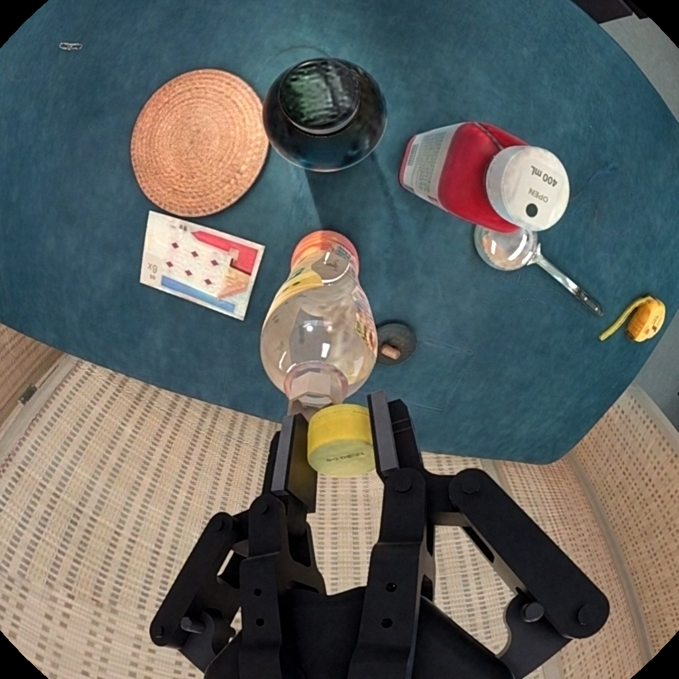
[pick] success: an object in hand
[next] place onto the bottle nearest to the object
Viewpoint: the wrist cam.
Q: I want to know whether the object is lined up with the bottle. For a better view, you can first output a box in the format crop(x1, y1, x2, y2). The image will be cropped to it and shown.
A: crop(250, 310, 440, 500)
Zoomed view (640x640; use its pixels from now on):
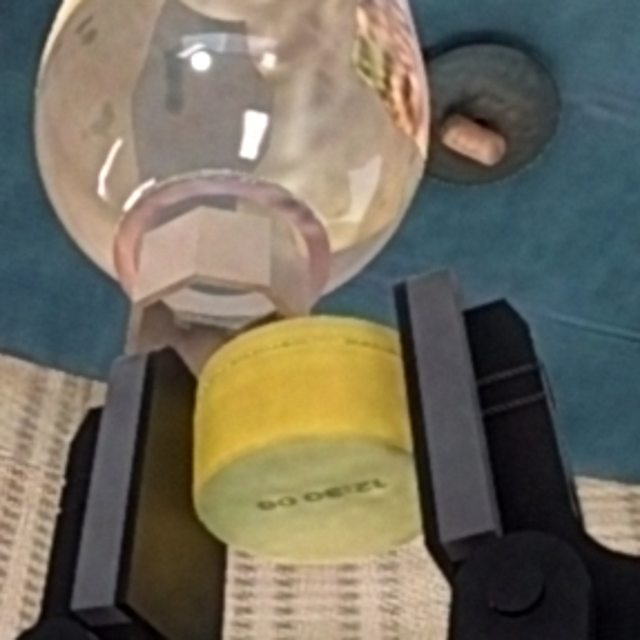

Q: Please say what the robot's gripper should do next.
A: Swing the object's back end 4° to the near side, pivoting on its leading end. Move the object 1.32 cm left. Then push it straight on.

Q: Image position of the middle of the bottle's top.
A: [216, 342]

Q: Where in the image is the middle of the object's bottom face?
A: [317, 392]

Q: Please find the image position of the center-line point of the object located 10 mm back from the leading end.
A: [320, 459]

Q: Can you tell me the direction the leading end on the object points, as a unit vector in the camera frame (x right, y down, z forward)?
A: [-0.03, -0.60, 0.80]

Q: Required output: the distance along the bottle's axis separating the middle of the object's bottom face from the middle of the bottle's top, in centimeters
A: 0.88

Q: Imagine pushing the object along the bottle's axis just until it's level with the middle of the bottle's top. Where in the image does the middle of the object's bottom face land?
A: [316, 342]

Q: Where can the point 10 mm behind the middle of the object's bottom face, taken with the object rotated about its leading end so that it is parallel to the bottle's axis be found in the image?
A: [319, 455]

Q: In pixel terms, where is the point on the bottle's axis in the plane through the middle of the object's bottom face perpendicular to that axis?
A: [212, 392]
